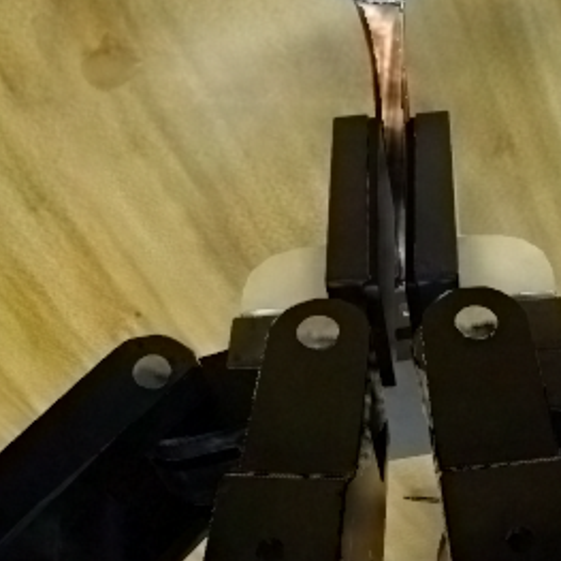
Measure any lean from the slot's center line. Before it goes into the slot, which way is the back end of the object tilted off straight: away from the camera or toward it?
The back end is tilted 11° toward the camera.

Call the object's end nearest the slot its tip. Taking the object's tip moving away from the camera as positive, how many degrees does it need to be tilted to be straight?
-11°

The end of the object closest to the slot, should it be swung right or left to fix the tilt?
It should be swung right.
